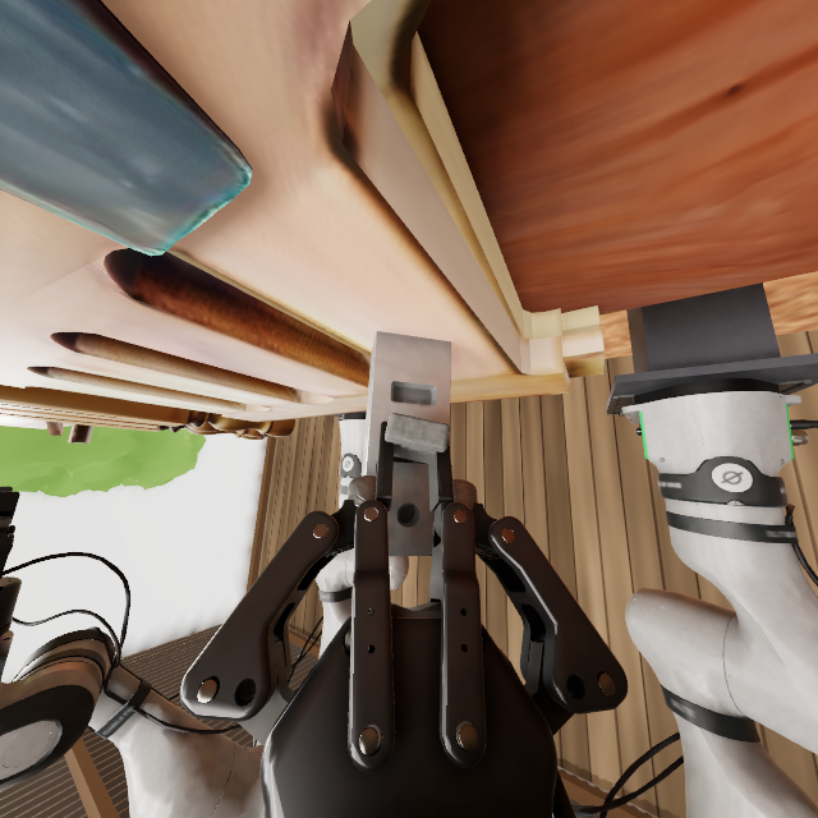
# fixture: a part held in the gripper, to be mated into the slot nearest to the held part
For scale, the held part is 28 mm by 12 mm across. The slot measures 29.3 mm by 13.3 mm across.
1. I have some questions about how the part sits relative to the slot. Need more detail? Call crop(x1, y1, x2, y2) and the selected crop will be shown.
crop(350, 390, 480, 520)
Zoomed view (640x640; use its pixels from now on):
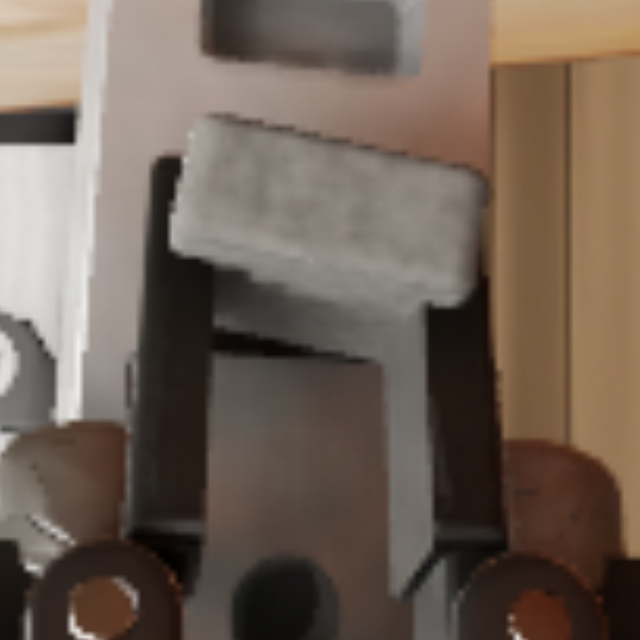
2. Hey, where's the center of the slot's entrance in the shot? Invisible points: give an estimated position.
[300, 303]
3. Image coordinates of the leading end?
[292, 293]
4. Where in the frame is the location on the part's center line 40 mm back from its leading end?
[334, 203]
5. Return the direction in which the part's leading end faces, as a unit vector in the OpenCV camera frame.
[-0.09, 0.34, 0.94]
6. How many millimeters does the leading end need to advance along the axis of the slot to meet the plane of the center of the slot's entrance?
Hard to tell from nearly end-on: about 2 to 20 mm. A look from the side would settle it.
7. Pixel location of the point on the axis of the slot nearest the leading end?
[314, 300]
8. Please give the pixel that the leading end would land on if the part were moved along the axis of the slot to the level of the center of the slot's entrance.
[279, 296]
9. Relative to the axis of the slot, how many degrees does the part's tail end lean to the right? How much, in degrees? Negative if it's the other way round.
-7.4
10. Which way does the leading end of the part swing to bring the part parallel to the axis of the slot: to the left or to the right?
Left
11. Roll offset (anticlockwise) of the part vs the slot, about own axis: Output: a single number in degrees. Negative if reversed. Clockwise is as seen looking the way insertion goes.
-9.7
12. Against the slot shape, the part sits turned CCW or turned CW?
CW
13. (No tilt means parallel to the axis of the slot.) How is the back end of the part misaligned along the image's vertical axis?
Tilted up
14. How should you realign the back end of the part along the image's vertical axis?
Tilt it down
